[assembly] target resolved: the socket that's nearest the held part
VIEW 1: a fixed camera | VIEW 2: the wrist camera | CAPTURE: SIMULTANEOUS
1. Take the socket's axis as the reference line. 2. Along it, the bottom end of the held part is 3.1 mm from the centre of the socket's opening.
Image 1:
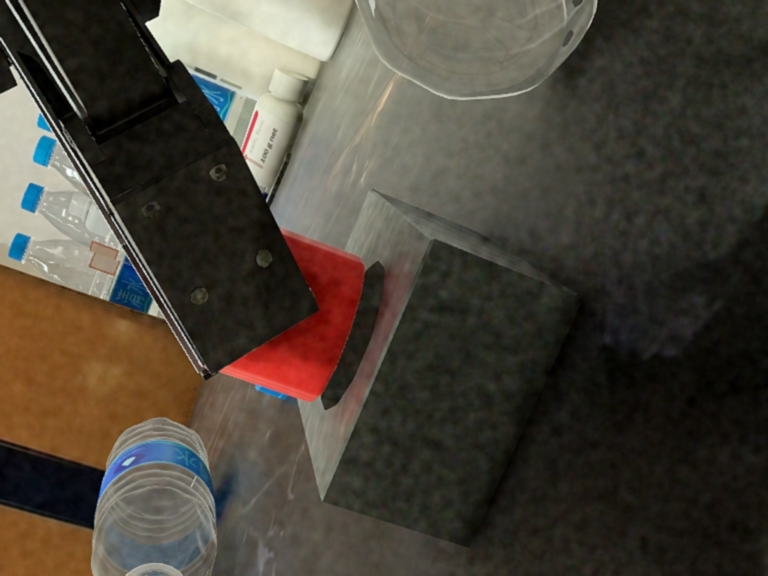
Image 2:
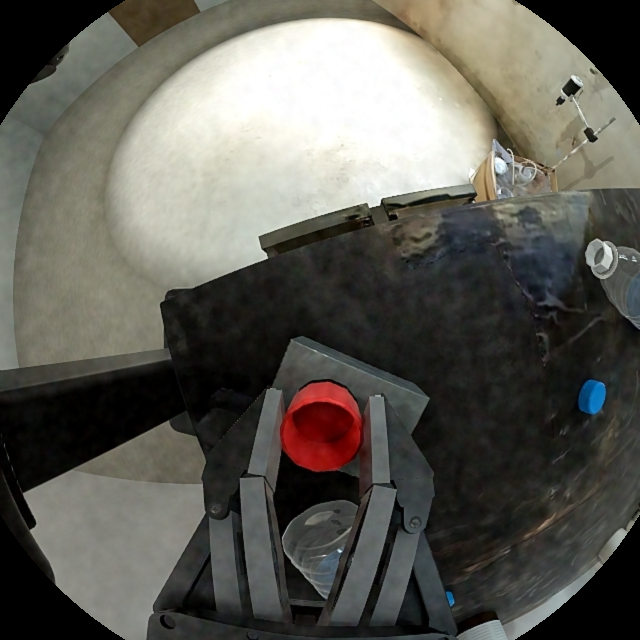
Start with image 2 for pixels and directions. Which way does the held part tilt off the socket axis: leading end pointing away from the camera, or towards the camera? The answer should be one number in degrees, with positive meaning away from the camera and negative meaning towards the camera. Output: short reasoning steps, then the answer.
Leading end at (323, 414)
20 mm back along its center line: (322, 429)
If it were straight, that would be at (319, 429)
The difference has a component of 1.2 px towards the camera
At about 2.0 px/mm, that's 1.2 / 2.0 = 0.6 mm
Its back end leans asin(0.6 / 20) = 2° that way, so its leading end points away from the camera
Answer: 2
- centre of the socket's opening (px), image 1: (351, 334)
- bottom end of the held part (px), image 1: (339, 330)
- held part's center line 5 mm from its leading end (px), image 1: (319, 323)
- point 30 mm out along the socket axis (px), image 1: (230, 290)
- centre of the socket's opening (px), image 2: (324, 412)
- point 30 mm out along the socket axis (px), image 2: (317, 436)
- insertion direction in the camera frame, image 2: [0.11, 0.01, 0.99]
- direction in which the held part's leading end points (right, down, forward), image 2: [0.04, 0.02, 1.00]
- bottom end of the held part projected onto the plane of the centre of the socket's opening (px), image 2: (324, 412)
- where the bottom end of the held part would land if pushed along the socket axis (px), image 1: (351, 334)
